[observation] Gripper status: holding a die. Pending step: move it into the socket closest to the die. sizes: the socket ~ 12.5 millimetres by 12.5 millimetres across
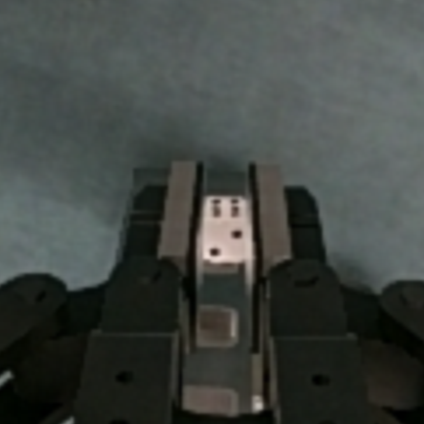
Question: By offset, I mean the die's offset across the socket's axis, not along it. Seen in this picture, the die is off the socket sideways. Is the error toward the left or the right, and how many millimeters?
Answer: Toward the right, 4 mm
